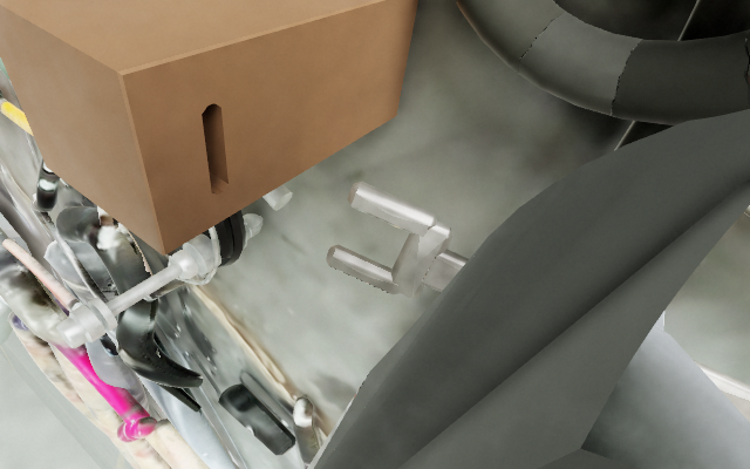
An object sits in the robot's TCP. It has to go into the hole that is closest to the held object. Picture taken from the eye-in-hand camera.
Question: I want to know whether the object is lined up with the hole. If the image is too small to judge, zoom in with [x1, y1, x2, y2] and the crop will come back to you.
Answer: [120, 0, 490, 370]
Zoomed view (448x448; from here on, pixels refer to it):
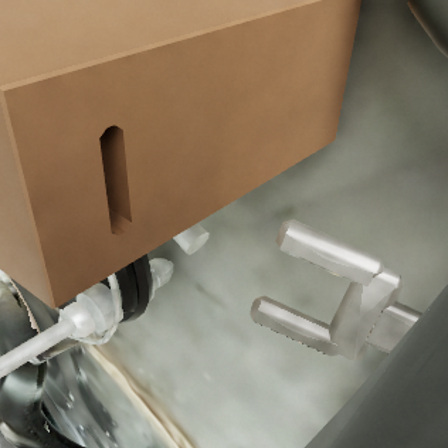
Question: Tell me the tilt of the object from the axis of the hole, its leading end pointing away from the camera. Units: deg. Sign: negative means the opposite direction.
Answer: -19
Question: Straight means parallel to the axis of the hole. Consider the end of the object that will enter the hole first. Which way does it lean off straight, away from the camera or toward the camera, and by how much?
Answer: Toward the camera, 19°
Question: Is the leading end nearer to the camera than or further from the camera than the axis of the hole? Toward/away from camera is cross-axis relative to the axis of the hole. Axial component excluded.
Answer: further
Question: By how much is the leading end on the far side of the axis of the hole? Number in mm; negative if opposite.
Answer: 3
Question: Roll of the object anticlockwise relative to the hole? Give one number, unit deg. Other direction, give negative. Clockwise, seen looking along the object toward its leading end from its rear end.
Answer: -8
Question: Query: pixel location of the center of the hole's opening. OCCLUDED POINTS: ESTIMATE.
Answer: (117,184)
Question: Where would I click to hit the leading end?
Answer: (265,270)
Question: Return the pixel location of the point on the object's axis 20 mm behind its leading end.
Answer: (384,324)
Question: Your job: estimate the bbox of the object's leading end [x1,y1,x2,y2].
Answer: [246, 216, 285, 318]
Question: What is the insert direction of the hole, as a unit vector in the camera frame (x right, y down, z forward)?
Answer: [-0.81, -0.48, 0.35]
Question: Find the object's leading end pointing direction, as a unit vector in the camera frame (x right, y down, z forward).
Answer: [-0.91, -0.41, 0.02]
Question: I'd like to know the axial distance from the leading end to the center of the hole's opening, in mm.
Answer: 30 mm
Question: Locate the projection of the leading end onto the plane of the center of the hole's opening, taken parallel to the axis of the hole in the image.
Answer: (127,188)
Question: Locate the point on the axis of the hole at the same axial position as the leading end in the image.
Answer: (257,268)
